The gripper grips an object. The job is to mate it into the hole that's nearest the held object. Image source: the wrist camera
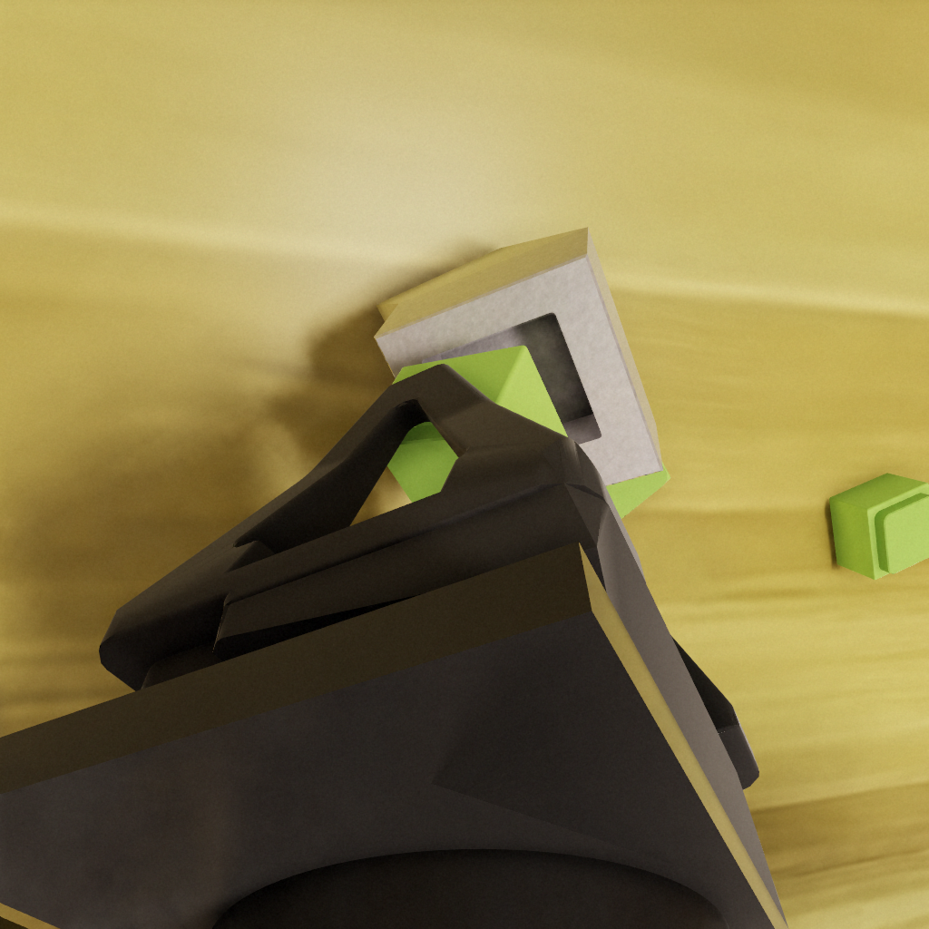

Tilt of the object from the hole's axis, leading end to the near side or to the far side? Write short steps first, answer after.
If it were straight, the object would be seen about 27° from end-on
It's seen about 46° from end-on
Its rear end leans 46 - 27 = 19° to the far side, so its leading end points to the near side
Answer: near side

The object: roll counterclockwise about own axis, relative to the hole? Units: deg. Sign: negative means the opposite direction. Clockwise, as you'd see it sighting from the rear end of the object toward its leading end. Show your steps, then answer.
Across its leading end, its midline runs from (432, 419) to (553, 403)
Matched to the hole, that would run from (433, 420) to (552, 401)
So it's rolled about 2° clockwise
Answer: -2

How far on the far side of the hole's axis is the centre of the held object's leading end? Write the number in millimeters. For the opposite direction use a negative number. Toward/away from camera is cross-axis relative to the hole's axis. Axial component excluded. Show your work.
Leading end at (489, 411), hole at (512, 399)
Gap along the axis ≈ 10.7 mm
Pushed straight in, it lands at (495, 391)
Its miss has a component of 3.0 px to the near side
Scale that way ≈ 3.76 px/mm
Offset = 3.0 / 3.76 = 0.8 mm
Answer: -0.8

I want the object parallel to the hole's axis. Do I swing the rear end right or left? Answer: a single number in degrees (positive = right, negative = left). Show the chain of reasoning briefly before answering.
Leading end at (489, 411)
10 mm back along its center line: (475, 441)
If it were straight, that would be at (483, 432)
The difference has a component of 6.1 px left
At about 4.61 px/mm, that's 6.1 / 4.61 = 1.3 mm
Its rear end leans asin(1.3 / 10) = 7° that way, so its leading end points right
Answer: 7
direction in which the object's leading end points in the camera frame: [0.34, -0.70, 0.63]
